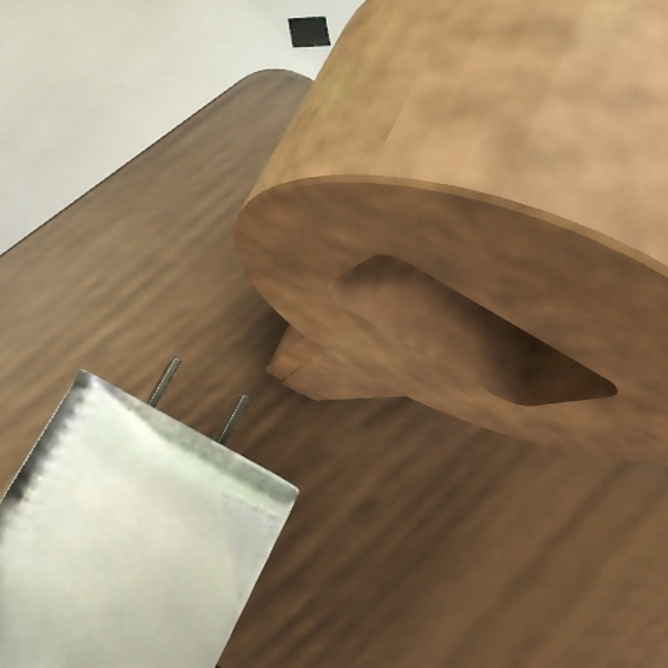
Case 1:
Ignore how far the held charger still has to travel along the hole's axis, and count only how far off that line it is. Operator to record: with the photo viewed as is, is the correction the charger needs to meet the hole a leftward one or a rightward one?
Rightward
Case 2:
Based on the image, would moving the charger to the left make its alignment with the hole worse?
Yes
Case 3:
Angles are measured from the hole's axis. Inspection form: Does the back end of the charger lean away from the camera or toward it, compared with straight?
The back end leans 4° away from the camera.
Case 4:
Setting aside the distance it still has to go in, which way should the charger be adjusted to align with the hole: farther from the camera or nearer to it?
Nearer
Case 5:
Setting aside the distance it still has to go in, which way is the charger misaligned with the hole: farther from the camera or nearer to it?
Farther
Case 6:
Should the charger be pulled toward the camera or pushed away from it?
pulled
